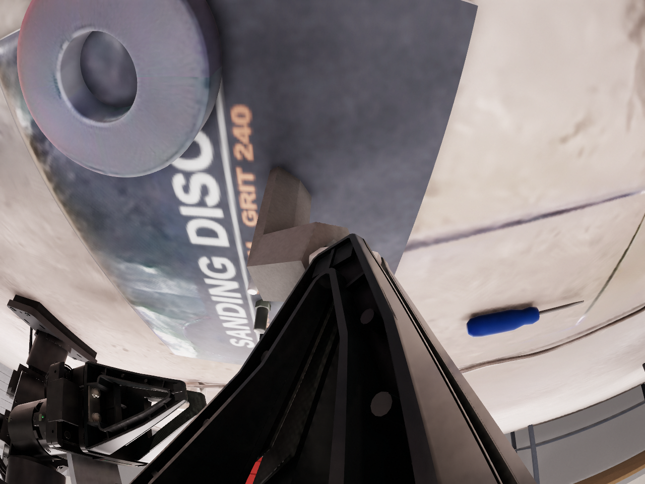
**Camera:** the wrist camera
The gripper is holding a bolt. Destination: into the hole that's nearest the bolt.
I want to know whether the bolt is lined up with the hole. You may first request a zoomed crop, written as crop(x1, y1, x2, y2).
crop(270, 210, 370, 310)
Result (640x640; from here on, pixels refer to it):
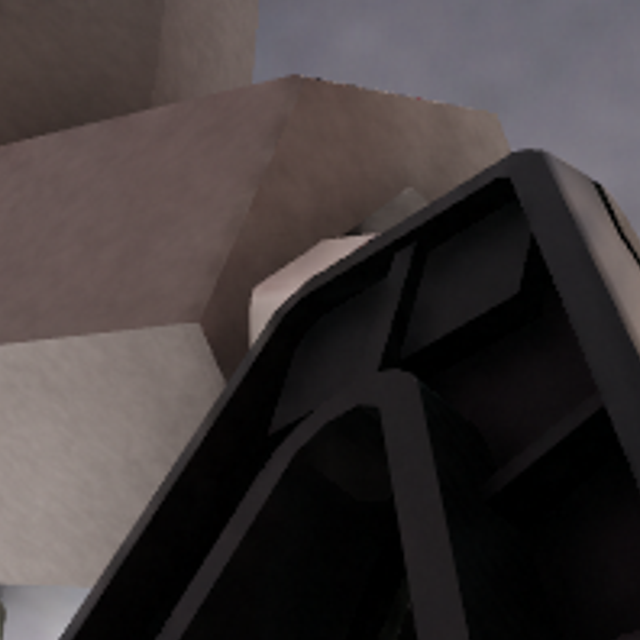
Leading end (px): (314, 355)
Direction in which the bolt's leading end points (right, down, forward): [-0.70, 0.10, 0.71]

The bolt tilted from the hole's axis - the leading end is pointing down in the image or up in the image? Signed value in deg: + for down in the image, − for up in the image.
-1
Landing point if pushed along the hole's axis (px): (310, 355)

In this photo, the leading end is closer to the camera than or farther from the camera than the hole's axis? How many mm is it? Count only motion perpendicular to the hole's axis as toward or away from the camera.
Closer, 6.6 mm

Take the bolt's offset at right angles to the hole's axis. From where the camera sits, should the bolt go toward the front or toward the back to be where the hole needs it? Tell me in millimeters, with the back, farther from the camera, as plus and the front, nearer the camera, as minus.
+6.6 mm

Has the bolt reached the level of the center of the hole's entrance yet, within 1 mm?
Yes
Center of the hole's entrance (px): (412, 337)
